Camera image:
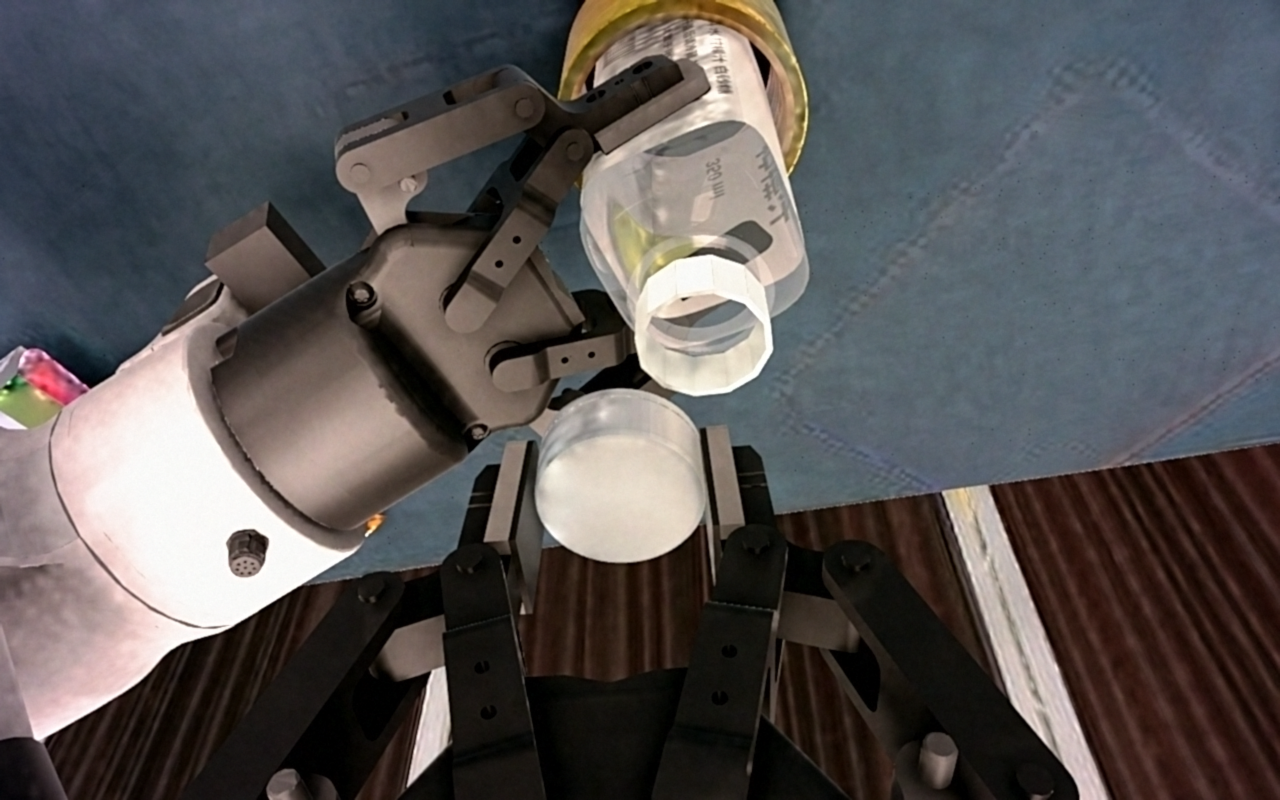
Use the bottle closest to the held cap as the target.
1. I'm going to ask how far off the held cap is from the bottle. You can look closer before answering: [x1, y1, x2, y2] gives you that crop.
[470, 160, 960, 650]
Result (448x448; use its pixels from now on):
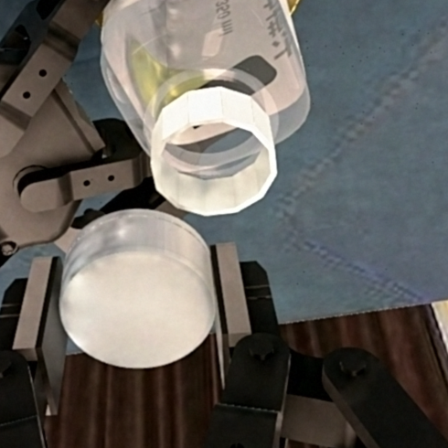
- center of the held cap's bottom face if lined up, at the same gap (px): [218, 219]

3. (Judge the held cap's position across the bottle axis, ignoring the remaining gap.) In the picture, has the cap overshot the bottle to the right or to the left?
It has overshot to the left.
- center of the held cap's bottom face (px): [138, 270]
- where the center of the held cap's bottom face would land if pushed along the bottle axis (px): [139, 220]
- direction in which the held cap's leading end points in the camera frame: [0.00, -0.55, 0.83]
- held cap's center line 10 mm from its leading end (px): [137, 293]
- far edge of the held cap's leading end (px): [142, 326]

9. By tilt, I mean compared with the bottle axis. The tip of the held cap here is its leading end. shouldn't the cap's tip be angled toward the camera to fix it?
yes
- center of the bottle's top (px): [213, 169]

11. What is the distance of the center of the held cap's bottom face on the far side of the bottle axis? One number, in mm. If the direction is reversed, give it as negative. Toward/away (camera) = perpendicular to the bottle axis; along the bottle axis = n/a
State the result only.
18
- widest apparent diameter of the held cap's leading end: 148 px
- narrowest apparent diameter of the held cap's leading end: 117 px
